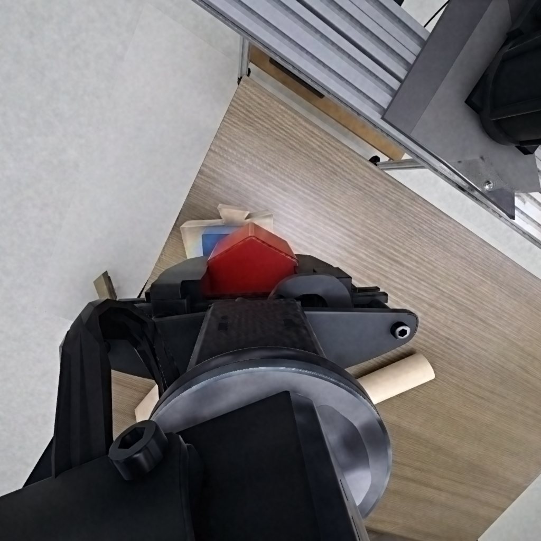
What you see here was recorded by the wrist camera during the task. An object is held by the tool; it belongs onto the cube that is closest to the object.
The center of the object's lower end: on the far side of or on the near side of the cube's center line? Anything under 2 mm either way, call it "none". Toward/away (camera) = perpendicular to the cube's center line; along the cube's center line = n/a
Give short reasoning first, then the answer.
Leading end at (252,261), cube at (229,260)
Gap along the axis ≈ 3.9 mm
Pushed straight on, it lands at (251,259)
Its miss has a component of 1.2 px to the far side
Scale that way ≈ 1.66 px/mm
Offset = 1.2 / 1.66 = 0.7 mm
Final answer: none
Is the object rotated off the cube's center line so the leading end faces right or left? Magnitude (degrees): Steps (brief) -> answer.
Leading end at (252,261)
30 mm back along its center line: (252,278)
If it were straight, that would be at (256,278)
The difference has a component of 3.6 px left
At about 2.12 px/mm, that's 3.6 / 2.12 = 1.7 mm
Its back end leans asin(1.7 / 30) = 3° that way, so its leading end points right
Final answer: 3° right
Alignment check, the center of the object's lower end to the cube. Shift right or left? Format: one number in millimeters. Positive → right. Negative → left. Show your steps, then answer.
Leading end at (252,261), cube at (229,260)
Gap along the axis ≈ 3.9 mm
Pushed straight on, it lands at (251,259)
Its miss has a component of 22.2 px right
Scale that way ≈ 1.73 px/mm
Offset = 22.2 / 1.73 = 12.8 mm
Final answer: -12.8
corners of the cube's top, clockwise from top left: (201,234), (255,233), (255,284), (204,285)
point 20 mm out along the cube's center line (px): (229,270)
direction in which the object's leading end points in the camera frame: [-0.07, -0.30, 0.95]
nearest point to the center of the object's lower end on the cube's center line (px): (229,261)
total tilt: 3°
